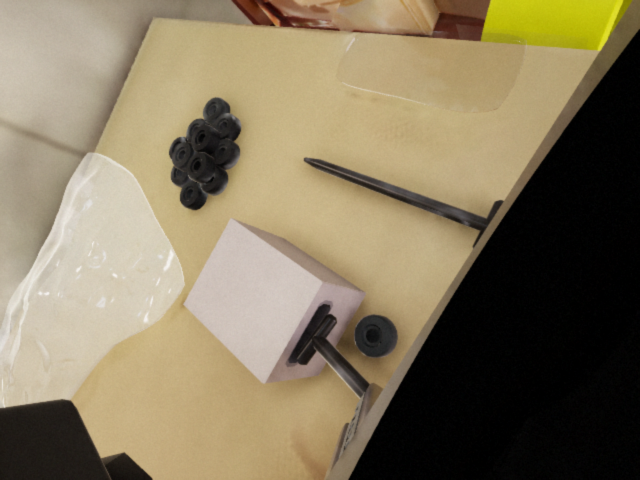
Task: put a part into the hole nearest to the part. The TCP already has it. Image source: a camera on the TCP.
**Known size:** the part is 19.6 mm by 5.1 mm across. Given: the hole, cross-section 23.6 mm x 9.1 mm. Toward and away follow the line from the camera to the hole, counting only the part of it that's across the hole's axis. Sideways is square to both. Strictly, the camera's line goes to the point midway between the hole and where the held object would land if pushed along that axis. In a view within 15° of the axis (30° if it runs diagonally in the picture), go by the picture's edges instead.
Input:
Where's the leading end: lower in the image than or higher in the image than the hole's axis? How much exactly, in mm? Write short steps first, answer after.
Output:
Leading end at (312, 335), hole at (309, 333)
Gap along the axis ≈ 1.1 mm
Pushed straight in, it lands at (310, 333)
Its miss has a component of 0.8 px up in the image
Scale that way ≈ 2.97 px/mm
Offset = 0.8 / 2.97 = 0.3 mm
Final answer: higher, 0.3 mm

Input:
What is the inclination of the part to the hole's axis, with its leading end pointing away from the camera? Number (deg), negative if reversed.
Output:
14

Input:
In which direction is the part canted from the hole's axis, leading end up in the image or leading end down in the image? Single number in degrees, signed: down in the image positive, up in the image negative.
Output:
-6

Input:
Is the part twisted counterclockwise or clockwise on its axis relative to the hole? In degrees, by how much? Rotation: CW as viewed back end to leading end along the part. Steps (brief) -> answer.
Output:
Across its leading end, its midline runs from (296, 358) to (329, 312)
Matched to the hole, that would run from (298, 359) to (327, 311)
So it's rolled about 7° clockwise
Final answer: clockwise, 7 deg

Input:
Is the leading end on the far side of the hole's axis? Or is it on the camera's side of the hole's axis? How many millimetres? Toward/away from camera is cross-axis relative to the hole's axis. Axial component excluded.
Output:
far side, 0.3 mm

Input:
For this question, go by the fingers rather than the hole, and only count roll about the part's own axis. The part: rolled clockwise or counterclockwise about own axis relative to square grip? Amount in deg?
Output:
clockwise, 10 deg

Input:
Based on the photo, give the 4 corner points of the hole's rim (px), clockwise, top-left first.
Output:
(320, 303), (332, 305), (300, 362), (285, 363)

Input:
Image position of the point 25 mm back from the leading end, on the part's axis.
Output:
(358, 383)

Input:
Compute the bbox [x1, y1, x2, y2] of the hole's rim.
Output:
[285, 303, 332, 363]

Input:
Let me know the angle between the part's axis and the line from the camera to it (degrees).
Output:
51 deg

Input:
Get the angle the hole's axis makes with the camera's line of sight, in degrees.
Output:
64 deg

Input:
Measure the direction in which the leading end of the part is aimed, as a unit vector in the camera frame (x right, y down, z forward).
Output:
[-0.55, -0.40, 0.74]
